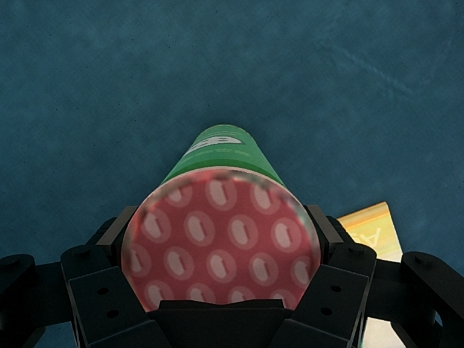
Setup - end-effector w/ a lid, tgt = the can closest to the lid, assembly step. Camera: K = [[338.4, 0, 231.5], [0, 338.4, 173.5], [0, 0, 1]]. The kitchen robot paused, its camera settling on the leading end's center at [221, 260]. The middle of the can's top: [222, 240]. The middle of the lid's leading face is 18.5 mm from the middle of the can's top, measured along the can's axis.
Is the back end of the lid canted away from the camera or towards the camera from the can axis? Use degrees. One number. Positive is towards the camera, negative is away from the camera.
-4

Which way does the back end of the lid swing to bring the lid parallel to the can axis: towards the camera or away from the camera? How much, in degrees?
4 degrees towards

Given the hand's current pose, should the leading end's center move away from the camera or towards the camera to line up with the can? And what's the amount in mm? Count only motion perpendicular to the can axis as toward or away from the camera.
0.5 mm towards

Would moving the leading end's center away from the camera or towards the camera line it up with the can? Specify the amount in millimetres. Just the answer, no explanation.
0.5 mm towards
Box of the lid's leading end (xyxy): [124, 166, 318, 343]
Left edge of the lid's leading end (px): [123, 261]
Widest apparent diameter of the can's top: 166 px
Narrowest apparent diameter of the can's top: 155 px
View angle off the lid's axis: 28 degrees
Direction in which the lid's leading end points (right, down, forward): [-0.02, -0.24, 0.97]
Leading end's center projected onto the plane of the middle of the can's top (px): [221, 241]
